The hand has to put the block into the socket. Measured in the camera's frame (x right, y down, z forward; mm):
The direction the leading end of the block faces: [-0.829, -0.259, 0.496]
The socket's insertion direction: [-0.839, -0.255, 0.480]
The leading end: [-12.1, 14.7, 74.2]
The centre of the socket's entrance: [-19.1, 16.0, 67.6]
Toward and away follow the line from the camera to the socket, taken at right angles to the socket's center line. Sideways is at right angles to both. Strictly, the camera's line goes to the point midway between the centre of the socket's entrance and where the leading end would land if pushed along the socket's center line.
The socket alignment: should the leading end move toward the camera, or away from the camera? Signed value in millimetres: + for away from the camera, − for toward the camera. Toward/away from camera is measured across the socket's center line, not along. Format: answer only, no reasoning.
-7.3

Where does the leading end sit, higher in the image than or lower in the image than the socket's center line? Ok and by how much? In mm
higher, 5.9 mm

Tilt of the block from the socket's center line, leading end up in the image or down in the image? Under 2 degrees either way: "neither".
neither

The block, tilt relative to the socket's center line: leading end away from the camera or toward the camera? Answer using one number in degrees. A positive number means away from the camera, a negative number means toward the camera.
1
